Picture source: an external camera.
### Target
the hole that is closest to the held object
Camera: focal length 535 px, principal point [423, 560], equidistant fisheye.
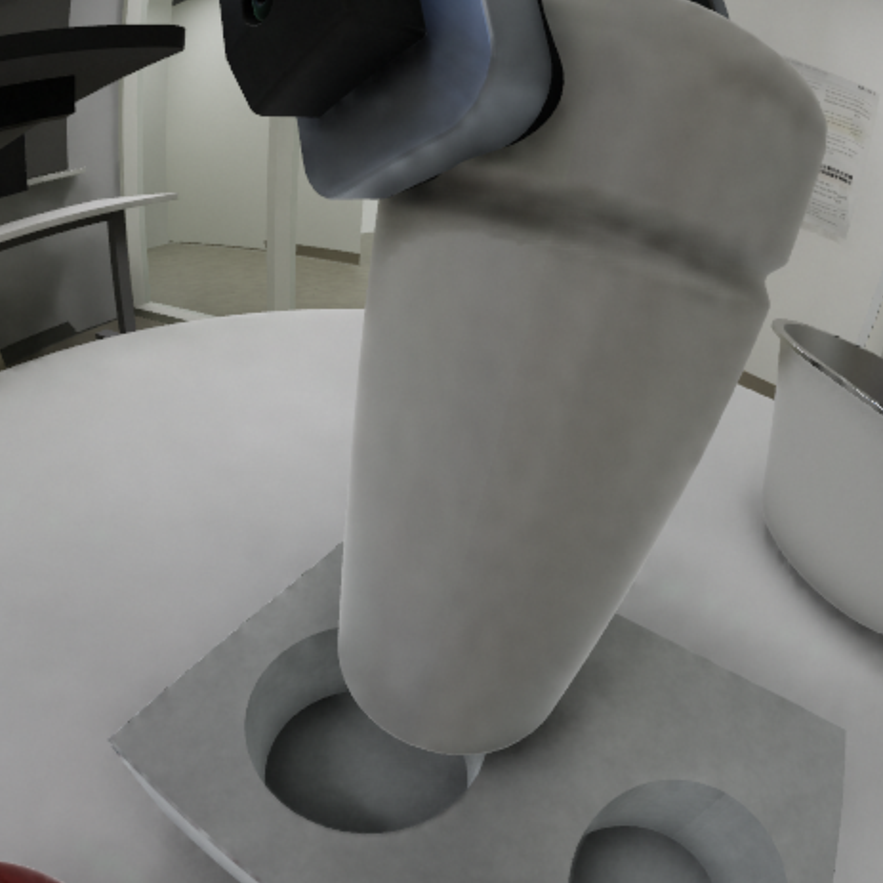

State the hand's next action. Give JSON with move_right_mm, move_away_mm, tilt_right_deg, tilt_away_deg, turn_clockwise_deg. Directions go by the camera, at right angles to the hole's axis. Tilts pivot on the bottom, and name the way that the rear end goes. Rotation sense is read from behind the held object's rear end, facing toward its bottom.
{"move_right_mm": -12.0, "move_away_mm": -12.2, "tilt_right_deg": -4, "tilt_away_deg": 2, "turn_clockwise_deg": 0}
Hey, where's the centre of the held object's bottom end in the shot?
[450, 659]
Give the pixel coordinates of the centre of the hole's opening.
[366, 717]
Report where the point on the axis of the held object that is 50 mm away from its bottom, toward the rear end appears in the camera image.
[538, 376]
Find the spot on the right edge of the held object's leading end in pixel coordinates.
[554, 674]
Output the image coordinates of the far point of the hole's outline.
[383, 626]
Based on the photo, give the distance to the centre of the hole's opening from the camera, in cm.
8.3 cm
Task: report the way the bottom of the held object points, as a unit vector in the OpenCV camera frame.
[-0.15, 0.71, 0.69]
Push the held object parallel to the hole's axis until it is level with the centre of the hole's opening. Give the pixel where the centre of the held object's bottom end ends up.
[449, 665]
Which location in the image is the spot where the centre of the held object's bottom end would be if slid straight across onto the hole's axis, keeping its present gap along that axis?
[367, 711]
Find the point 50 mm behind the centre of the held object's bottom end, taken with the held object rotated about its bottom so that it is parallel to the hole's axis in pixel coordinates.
[508, 363]
